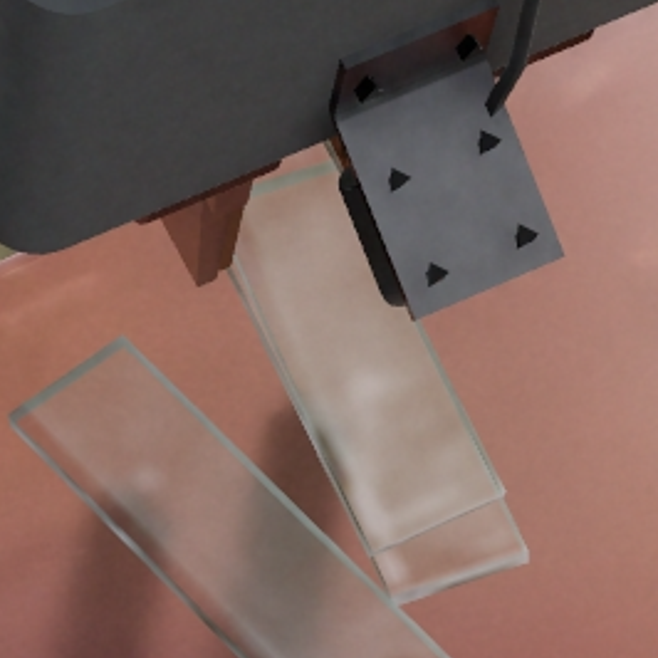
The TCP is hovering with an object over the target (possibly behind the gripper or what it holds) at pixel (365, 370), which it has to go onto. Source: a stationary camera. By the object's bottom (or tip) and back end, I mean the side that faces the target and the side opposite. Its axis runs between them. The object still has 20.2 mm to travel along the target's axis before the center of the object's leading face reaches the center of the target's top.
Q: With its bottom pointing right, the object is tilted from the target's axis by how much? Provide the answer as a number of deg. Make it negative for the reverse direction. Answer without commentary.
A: -11

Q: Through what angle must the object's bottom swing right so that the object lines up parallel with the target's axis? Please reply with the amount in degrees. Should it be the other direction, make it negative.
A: 11

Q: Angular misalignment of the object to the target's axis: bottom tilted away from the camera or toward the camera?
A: away

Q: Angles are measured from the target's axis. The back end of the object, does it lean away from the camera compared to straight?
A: No

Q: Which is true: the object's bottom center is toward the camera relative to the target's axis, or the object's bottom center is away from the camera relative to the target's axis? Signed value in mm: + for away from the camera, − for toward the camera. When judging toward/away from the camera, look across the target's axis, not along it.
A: 3.3

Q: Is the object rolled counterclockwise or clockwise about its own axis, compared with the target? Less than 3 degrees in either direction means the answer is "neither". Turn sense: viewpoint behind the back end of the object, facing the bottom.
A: counterclockwise

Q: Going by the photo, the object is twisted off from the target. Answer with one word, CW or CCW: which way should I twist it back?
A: CW
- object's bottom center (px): [317, 291]
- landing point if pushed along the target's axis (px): [323, 358]
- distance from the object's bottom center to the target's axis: 8.0 mm
